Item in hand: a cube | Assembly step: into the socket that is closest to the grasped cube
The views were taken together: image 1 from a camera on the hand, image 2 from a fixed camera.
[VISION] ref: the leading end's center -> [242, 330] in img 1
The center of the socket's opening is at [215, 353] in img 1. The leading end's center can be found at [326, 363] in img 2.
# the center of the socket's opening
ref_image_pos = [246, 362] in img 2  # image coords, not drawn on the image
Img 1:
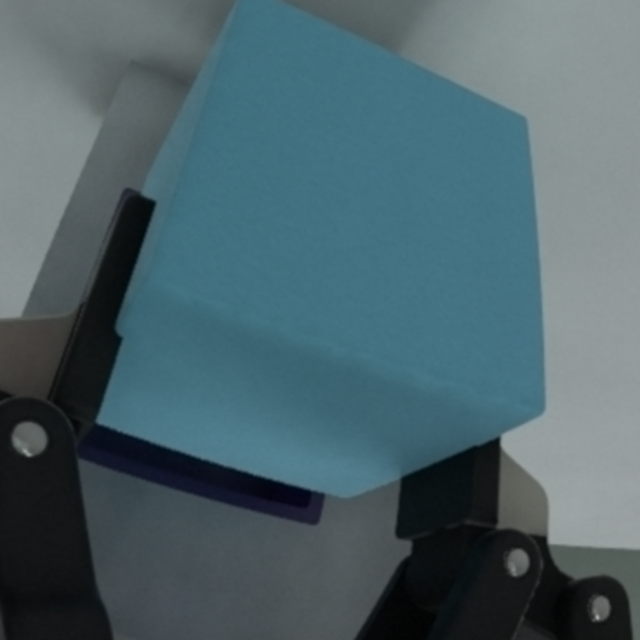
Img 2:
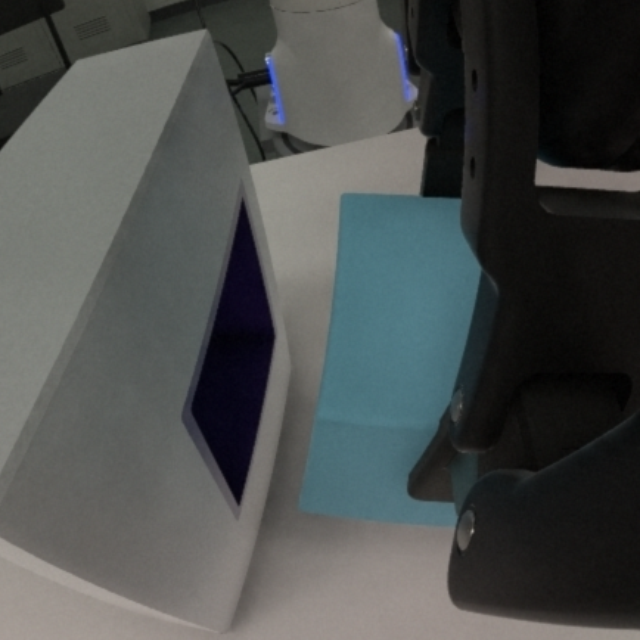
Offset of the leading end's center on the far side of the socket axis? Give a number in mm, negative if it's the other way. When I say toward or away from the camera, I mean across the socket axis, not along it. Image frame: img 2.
-0.6
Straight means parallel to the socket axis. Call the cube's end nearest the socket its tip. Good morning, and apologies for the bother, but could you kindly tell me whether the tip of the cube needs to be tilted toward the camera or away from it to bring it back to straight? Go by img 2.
Away
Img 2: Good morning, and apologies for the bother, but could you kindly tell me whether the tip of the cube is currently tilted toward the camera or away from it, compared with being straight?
Toward
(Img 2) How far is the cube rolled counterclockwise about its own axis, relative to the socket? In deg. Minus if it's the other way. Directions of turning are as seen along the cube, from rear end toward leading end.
0
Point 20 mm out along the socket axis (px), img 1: [240, 329]
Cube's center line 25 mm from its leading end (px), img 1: [291, 281]
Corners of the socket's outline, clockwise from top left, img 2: [242, 194], [275, 335], [239, 508], [189, 409]
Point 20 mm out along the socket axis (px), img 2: [322, 363]
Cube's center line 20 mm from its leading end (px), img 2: [402, 369]
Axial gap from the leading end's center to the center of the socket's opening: 21.1 mm
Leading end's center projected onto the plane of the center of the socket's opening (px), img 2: [246, 361]
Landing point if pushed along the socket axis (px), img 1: [216, 355]
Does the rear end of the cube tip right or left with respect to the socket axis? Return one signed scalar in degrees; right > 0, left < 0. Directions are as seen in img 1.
4
